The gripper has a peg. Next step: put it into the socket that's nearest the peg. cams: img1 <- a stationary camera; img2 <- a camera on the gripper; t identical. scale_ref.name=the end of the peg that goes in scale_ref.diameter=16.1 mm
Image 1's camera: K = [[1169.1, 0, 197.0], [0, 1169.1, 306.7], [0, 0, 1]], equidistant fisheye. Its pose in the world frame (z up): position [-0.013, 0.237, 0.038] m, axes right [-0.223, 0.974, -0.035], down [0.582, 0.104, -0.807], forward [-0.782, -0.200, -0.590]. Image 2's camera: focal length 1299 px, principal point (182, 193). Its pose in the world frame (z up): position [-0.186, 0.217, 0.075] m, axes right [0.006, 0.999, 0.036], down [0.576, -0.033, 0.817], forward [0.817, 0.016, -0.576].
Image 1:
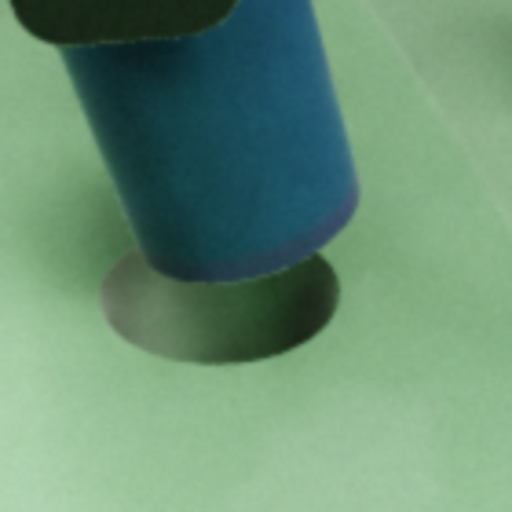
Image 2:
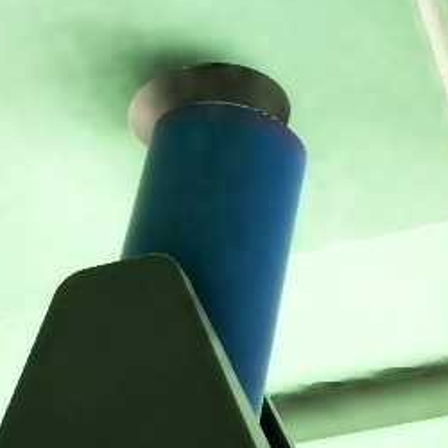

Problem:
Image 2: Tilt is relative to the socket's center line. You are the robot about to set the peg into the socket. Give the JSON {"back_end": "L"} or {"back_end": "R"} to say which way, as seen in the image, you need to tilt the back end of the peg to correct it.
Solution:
{"back_end": "R"}
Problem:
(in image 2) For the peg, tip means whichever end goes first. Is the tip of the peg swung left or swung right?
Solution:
It's swung right.
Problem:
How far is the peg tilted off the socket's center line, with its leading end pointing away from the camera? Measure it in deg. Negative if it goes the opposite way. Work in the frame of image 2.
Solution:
-4
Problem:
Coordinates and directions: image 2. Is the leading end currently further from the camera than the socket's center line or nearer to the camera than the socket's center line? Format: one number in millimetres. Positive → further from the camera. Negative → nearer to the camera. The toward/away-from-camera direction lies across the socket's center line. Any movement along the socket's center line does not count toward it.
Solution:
-1.7
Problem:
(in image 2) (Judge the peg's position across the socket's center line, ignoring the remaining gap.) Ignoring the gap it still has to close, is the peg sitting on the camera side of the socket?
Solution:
Yes
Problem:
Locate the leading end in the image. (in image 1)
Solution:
(248, 214)
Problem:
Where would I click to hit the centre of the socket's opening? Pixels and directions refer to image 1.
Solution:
(219, 287)
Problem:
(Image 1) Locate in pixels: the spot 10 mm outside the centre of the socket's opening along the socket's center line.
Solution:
(215, 164)
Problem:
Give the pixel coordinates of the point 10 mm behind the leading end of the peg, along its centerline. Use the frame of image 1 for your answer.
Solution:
(209, 91)
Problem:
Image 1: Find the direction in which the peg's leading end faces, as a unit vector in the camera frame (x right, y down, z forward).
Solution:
[0.28, 0.75, 0.60]
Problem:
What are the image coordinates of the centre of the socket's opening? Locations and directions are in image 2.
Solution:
(209, 116)
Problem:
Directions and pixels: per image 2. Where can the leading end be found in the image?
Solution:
(230, 144)
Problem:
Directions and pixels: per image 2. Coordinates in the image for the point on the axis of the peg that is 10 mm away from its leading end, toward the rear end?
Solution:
(211, 229)
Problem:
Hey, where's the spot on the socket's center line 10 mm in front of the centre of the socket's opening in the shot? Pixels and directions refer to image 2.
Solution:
(214, 194)
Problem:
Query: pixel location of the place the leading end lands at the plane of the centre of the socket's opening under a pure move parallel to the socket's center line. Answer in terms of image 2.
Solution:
(227, 105)
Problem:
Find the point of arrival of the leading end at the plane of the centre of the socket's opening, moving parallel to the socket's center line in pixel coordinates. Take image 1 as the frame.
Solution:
(249, 275)
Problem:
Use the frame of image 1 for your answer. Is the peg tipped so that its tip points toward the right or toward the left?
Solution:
Its tip points toward the right.
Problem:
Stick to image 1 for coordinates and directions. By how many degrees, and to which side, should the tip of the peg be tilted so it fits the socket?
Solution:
14° to the left
